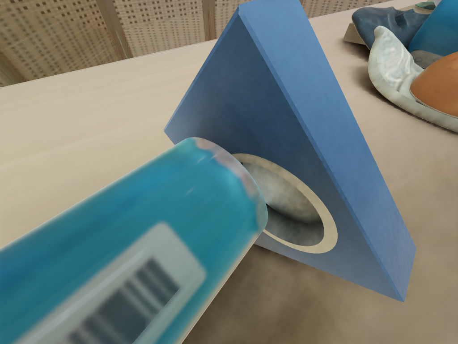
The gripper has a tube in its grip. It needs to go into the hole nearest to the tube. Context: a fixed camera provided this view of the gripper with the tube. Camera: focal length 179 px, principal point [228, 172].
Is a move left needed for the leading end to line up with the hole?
no
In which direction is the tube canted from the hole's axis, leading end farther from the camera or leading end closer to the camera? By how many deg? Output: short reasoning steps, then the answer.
If it were straight, the tube would be seen about 69° from end-on
It's seen about 64° from end-on
Its rear end leans 69 - 64 = 5° closer to the camera, so its leading end points farther from the camera
=> farther, 5°
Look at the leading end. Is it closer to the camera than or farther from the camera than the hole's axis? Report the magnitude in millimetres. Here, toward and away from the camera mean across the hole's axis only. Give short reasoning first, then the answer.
Leading end at [219, 187], hole at [266, 206]
Gap along the axis ≈ 10.8 mm
Pushed straight in, it lands at [237, 169]
Its miss has a component of 7.9 px closer to the camera
Scale that way ≈ 1.16 px/mm
Offset = 7.9 / 1.16 = 6.8 mm
=> closer, 6.8 mm
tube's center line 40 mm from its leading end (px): [114, 283]
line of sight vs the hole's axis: 63°
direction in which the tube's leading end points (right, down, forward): [0.64, -0.56, 0.53]
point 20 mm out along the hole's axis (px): [236, 244]
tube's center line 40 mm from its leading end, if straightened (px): [120, 283]
